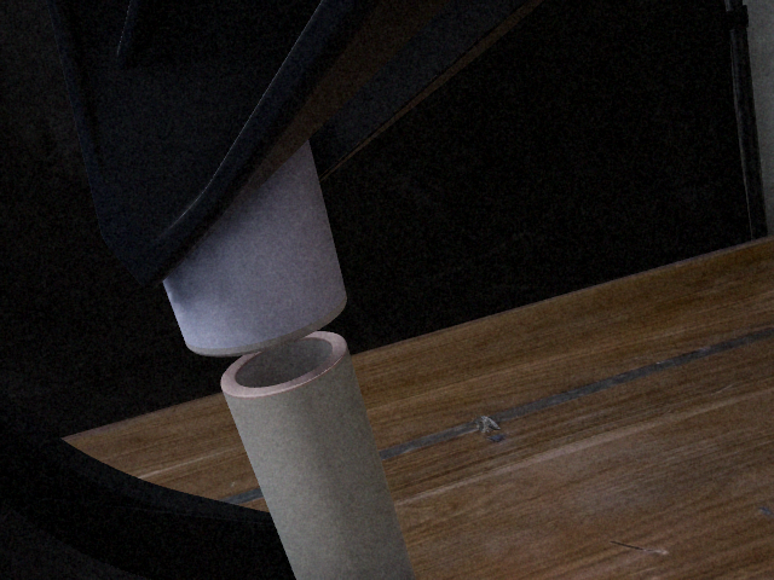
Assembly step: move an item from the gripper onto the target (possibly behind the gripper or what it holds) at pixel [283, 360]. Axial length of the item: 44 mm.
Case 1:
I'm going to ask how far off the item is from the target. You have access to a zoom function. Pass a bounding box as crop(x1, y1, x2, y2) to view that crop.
crop(180, 210, 460, 490)
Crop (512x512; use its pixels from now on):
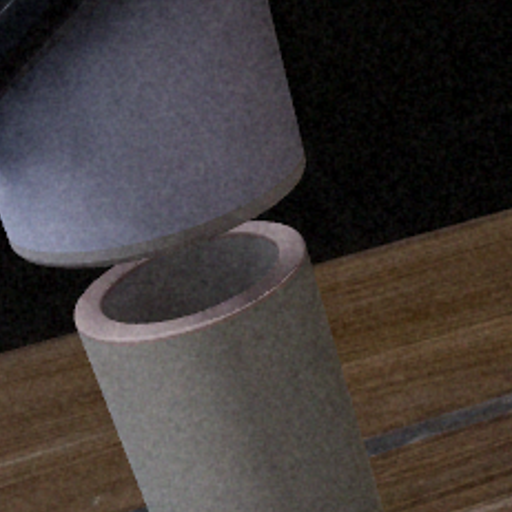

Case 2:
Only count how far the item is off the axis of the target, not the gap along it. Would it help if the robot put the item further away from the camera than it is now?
No

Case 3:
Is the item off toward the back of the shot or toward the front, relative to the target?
Toward the back

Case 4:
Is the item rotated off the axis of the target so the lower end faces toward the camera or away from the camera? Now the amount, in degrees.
away, 1°

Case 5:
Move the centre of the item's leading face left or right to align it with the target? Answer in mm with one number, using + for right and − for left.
0.2

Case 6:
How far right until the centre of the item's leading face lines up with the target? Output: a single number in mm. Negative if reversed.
0.2

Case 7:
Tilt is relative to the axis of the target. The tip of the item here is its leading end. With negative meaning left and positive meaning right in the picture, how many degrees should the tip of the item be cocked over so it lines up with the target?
2°

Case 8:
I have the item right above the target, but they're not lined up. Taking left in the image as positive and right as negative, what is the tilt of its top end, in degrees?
-2°
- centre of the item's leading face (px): [163, 198]
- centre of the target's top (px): [190, 273]
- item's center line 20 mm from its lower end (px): [111, 30]
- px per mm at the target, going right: 9.1
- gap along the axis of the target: 8.4 mm
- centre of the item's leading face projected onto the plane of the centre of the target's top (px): [185, 263]
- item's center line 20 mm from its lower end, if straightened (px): [105, 31]
